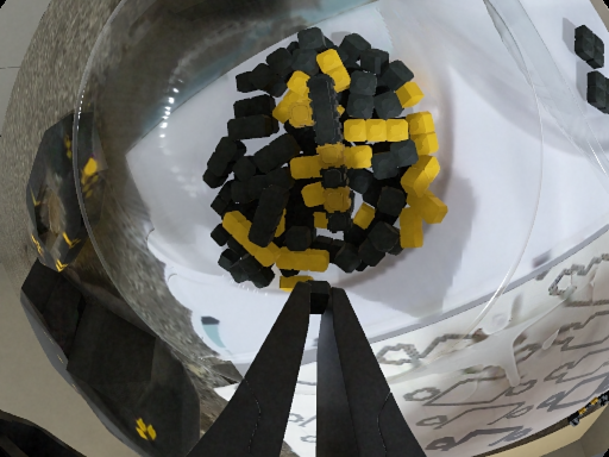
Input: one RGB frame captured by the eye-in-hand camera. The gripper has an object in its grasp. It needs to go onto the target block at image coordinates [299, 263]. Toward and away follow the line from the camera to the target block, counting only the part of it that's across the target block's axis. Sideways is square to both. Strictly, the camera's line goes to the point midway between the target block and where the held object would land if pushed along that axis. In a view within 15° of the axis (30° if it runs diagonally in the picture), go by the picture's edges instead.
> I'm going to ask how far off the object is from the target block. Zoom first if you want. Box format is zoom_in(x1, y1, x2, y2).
zoom_in(250, 170, 420, 340)
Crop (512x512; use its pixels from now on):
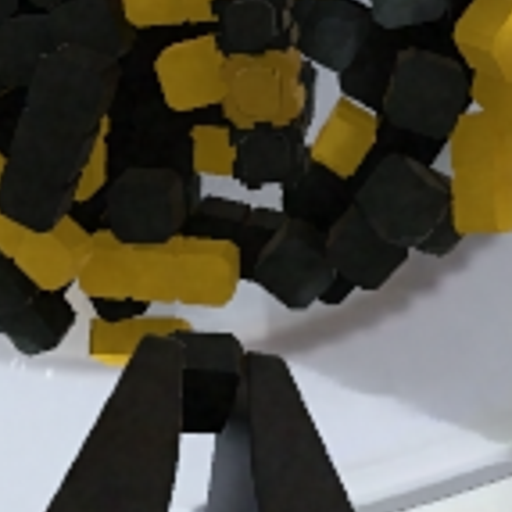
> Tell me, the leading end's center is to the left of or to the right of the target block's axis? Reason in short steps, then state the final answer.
Leading end at (199, 363), target block at (150, 280)
Gap along the axis ≈ 19.0 mm
Pushed straight on, it lands at (232, 282)
Its miss has a component of 74.1 px right
Scale that way ≈ 7.76 px/mm
Offset = 74.1 / 7.76 = 9.5 mm
=> right
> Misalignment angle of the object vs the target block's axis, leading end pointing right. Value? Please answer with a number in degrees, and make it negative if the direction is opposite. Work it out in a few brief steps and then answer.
Leading end at (199, 363)
10 mm back along its center line: (202, 426)
If it were straight, that would be at (175, 419)
The difference has a component of 26.7 px right
At about 10.4 px/mm, that's 26.7 / 10.4 = 2.6 mm
Its rear end leans asin(2.6 / 10) = 15° that way, so its leading end points left
=> -15
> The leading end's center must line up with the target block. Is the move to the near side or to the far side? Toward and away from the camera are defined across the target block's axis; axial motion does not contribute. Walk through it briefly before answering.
Leading end at (199, 363), target block at (150, 280)
Gap along the axis ≈ 19.0 mm
Pushed straight on, it lands at (232, 282)
Its miss has a component of 35.5 px to the near side
Scale that way ≈ 6.67 px/mm
Offset = 35.5 / 6.67 = 5.3 mm
=> far side
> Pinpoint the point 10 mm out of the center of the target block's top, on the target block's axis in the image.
(127, 318)
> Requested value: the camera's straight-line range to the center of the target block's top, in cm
10.2 cm
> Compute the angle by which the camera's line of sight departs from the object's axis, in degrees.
38 degrees
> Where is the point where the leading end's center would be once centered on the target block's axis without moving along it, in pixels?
(102, 358)
